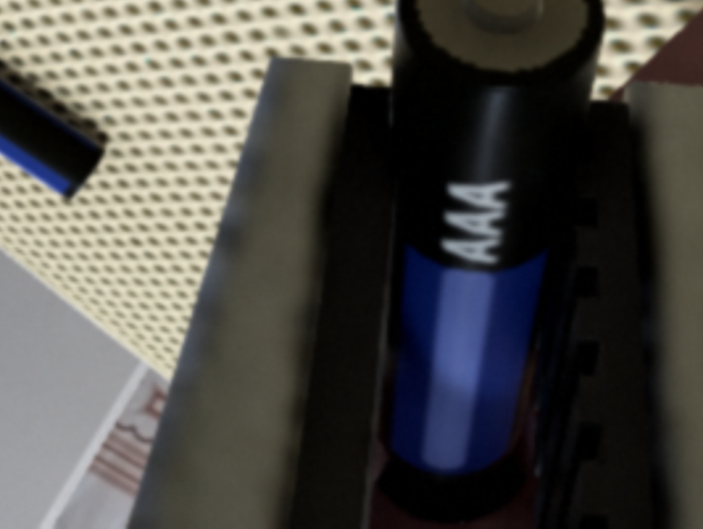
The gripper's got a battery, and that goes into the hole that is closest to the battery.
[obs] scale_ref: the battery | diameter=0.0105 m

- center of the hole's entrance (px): (450, 435)
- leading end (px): (447, 414)
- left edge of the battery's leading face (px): (371, 414)
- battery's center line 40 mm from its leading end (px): (496, 46)
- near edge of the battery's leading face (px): (448, 489)
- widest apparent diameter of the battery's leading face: 151 px
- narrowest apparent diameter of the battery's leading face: 142 px
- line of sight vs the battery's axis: 27°
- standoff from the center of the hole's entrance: 0.003 m
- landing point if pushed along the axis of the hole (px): (447, 433)
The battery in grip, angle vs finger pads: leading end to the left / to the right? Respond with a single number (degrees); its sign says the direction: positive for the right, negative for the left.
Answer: 0
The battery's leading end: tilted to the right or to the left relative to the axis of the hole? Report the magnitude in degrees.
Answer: left, 4°
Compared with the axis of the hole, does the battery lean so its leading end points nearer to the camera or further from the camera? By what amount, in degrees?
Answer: nearer, 1°
